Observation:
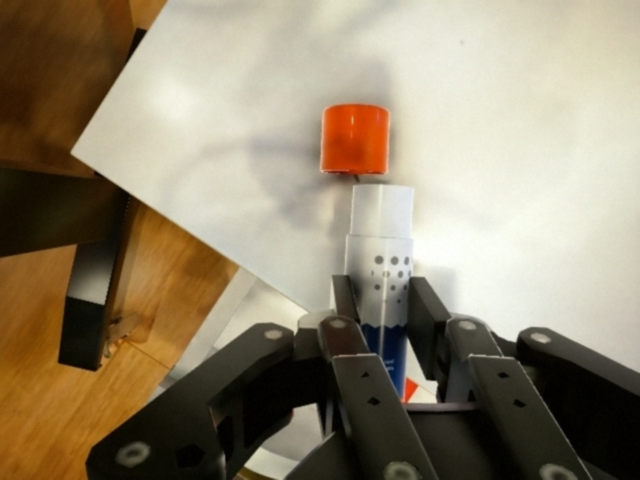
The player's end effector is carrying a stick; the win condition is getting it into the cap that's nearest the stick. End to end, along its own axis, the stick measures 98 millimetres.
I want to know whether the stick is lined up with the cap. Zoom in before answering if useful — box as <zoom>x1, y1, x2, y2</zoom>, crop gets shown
<zoom>240, 120, 510, 390</zoom>
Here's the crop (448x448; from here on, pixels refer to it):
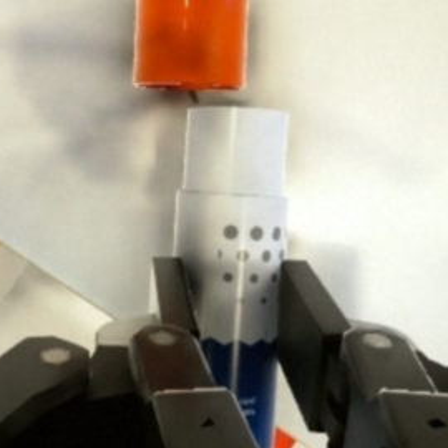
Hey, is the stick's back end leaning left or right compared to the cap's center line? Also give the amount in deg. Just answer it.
left, 1 degree
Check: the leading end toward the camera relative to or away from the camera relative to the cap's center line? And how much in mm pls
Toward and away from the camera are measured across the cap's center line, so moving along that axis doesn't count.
Hard to tell from this view: somewhere between 19.0 mm toward and 7.0 mm away. I'd look again from closer, or from another side.
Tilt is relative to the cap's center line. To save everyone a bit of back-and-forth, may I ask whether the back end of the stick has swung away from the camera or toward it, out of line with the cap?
Toward
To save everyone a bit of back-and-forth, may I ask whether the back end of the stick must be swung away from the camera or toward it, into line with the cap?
Away
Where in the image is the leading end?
(237, 112)
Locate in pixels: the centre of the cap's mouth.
(188, 87)
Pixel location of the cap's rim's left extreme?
(137, 85)
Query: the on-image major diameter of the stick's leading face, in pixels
100 px
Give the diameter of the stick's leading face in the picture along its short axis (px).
9 px
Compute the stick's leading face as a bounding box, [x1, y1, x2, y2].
[188, 106, 288, 116]
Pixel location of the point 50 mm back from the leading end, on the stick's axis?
(224, 321)
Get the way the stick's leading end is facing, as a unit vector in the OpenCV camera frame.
[0.06, -1.00, -0.03]
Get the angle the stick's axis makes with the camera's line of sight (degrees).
85 degrees
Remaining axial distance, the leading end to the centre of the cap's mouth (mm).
5.7 mm
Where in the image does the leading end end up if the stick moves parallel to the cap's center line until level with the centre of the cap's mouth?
(238, 87)
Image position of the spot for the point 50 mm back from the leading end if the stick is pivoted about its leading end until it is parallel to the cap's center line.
(227, 318)
